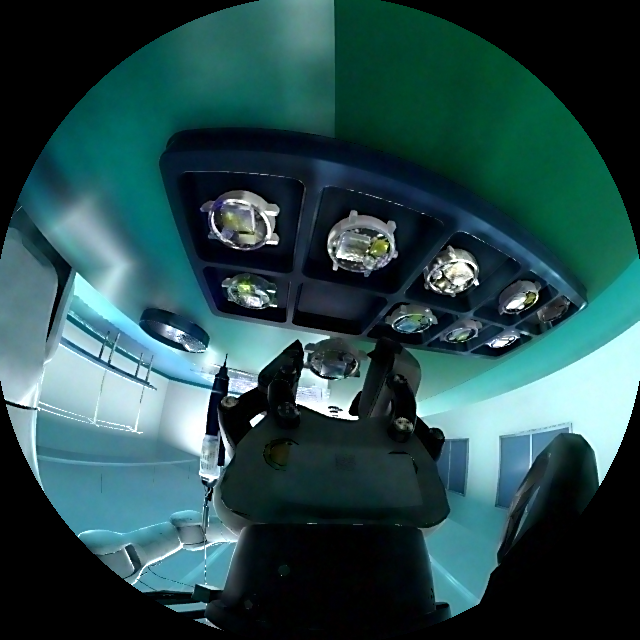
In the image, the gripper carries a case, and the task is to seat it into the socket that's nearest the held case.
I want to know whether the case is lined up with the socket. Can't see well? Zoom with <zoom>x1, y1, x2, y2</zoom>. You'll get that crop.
<zoom>280, 260, 480, 460</zoom>
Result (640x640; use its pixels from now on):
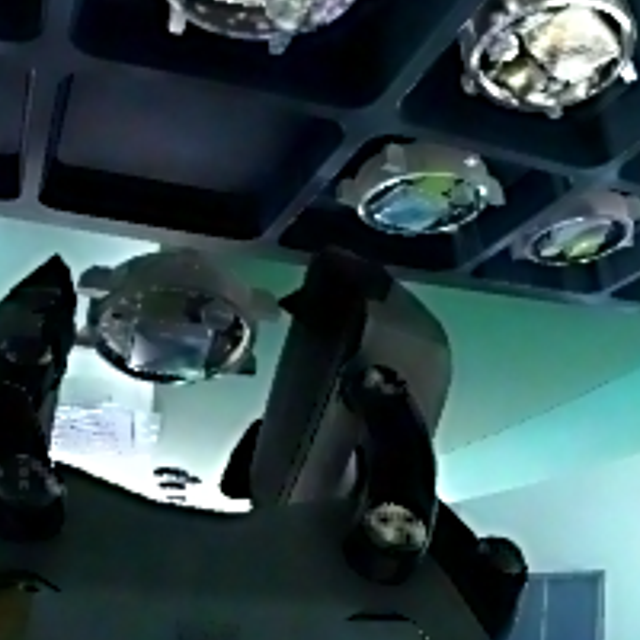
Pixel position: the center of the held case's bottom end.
(173, 305)
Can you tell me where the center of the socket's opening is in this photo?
(177, 170)
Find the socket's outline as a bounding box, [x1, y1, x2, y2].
[37, 67, 354, 242]
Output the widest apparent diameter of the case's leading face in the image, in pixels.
162
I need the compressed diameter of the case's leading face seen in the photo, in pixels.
106
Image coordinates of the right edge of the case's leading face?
(254, 310)
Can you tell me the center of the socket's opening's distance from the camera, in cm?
17.0 cm
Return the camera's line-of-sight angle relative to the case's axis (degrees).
49
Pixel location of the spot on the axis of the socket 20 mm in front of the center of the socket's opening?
(171, 248)
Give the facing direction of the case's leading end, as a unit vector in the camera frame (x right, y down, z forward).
[0.09, -0.64, 0.76]
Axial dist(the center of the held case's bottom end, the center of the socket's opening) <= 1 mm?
no
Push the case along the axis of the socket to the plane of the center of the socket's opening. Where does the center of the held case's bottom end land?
(182, 179)
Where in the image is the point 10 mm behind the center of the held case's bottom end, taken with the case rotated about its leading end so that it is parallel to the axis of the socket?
(170, 348)
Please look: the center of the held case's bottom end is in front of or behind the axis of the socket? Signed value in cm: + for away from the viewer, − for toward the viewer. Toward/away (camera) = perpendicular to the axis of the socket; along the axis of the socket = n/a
0.40
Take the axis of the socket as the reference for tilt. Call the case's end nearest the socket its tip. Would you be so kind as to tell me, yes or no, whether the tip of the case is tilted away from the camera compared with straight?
Yes
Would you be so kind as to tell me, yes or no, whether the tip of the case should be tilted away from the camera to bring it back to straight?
No
